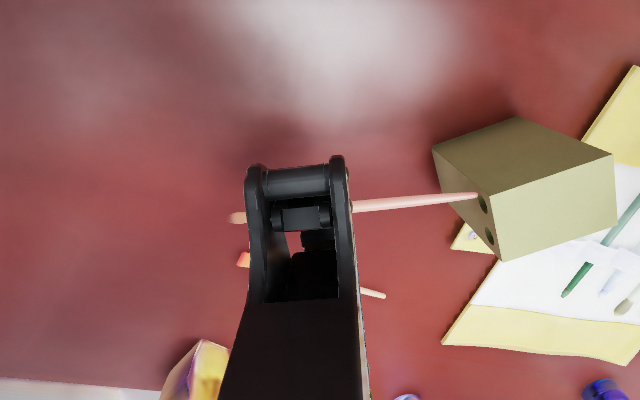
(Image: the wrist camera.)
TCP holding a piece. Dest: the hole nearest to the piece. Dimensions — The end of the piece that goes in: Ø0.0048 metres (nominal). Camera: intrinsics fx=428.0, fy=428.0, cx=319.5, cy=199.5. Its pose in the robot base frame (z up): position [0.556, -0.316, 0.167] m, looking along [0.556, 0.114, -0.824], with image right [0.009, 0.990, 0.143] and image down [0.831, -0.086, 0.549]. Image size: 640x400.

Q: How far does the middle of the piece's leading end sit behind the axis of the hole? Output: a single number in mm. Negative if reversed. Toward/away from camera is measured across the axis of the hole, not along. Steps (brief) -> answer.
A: Leading end at (477, 194), hole at (482, 204)
Gap along the axis ≈ 1.4 mm
Pushed straight in, it lands at (480, 193)
Its miss has a component of 1.6 px toward the viewer
Scale that way ≈ 0.71 px/mm
Offset = 1.6 / 0.71 = 2.3 mm
=> -2.3
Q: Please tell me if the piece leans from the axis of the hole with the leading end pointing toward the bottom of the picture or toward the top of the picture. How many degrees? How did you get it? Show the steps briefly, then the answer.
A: Leading end at (477, 194)
50 mm back along its center line: (358, 206)
If it were straight, that would be at (364, 233)
The difference has a component of 27.3 px toward the top of the picture
At about 2.33 px/mm, that's 27.3 / 2.33 = 11.7 mm
Its rear end leans asin(11.7 / 50) = 14° that way, so its leading end points toward the bottom of the picture
=> down, 14°
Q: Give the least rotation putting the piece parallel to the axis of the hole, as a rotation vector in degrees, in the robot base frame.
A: [-9, -3, 10]
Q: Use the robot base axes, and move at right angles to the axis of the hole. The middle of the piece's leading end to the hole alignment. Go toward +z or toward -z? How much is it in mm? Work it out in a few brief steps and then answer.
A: Move toward the bottom of the picture ≈ 4.5 mm, along [0.72, 0.22, 0.66]
Move away from the viewer ≈ 2.2 mm, along [0.63, 0.20, -0.75]
z: 4.5 × 0.66 + 2.2 × -0.75 = 1.3 mm
=> +z, 1.3 mm
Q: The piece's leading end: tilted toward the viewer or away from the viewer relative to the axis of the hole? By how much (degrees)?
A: 0°
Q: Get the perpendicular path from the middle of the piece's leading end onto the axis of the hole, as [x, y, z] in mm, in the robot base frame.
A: [4.6, 1.4, 1.3]
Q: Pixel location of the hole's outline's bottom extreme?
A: (486, 214)
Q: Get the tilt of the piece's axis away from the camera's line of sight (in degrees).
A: 75°
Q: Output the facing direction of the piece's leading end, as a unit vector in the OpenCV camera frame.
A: [0.99, -0.10, -0.09]
